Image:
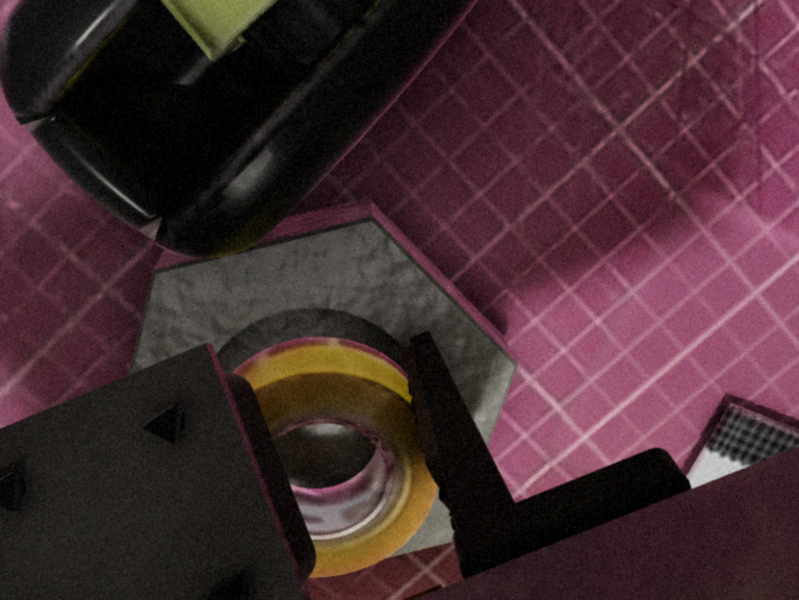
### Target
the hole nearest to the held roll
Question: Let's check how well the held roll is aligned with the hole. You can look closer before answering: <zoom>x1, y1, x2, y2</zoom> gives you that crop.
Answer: <zoom>80, 190, 490, 600</zoom>
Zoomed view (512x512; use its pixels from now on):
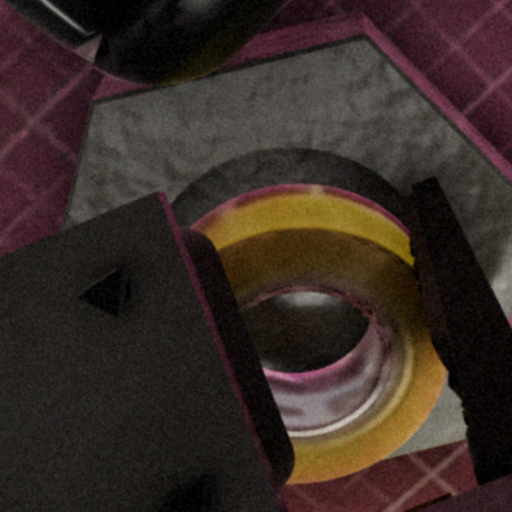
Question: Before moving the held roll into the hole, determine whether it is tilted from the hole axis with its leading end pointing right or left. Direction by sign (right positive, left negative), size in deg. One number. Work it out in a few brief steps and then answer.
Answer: Leading end at (296, 308)
10 mm back along its center line: (299, 342)
If it were straight, that would be at (297, 338)
The difference has a component of 2.5 px right
At about 6.52 px/mm, that's 2.5 / 6.52 = 0.4 mm
Its back end leans asin(0.4 / 10) = 2° that way, so its leading end points left
=> -2
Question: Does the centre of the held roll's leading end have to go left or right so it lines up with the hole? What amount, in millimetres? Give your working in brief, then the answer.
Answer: Leading end at (296, 308), hole at (290, 282)
Gap along the axis ≈ 5.3 mm
Pushed straight in, it lands at (296, 293)
Its miss has a component of 6.1 px right
Scale that way ≈ 6.06 px/mm
Offset = 6.1 / 6.06 = 1.0 mm
=> 1.0 mm left
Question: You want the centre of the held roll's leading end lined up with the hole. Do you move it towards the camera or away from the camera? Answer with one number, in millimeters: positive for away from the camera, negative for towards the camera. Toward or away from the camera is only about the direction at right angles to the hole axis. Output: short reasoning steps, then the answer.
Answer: Leading end at (296, 308), hole at (290, 282)
Gap along the axis ≈ 5.3 mm
Pushed straight in, it lands at (296, 293)
Its miss has a component of 11.1 px away from the camera
Scale that way ≈ 5.46 px/mm
Offset = 11.1 / 5.46 = 2.0 mm
=> -2.0
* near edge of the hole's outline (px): (290, 147)
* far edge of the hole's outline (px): (290, 407)
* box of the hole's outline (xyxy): [145, 147, 433, 407]
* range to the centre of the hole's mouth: 19.7 cm
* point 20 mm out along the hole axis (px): (290, 341)
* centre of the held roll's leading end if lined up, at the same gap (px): (290, 297)
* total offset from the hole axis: 2.3 mm
